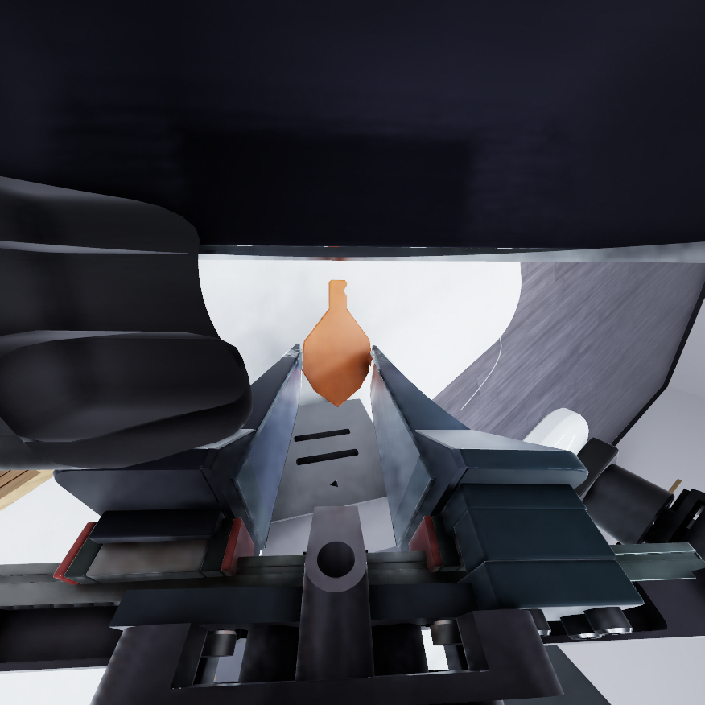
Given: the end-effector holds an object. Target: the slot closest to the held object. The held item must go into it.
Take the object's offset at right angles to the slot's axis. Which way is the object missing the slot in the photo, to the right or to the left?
It's missing it to the right.

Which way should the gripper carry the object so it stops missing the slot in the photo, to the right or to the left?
It should carry it to the left.

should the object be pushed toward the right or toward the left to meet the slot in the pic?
toward the left

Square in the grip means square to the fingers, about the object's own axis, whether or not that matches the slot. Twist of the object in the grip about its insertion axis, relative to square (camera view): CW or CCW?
CCW

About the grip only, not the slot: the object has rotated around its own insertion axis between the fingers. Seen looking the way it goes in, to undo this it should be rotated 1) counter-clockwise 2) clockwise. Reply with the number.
2

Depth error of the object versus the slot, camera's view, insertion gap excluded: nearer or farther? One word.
farther

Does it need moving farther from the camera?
No.

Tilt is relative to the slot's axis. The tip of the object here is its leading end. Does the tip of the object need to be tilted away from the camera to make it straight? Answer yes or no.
yes

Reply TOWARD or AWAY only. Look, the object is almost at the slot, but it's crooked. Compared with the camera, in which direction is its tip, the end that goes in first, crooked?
TOWARD

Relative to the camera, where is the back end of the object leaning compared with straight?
Away from the camera
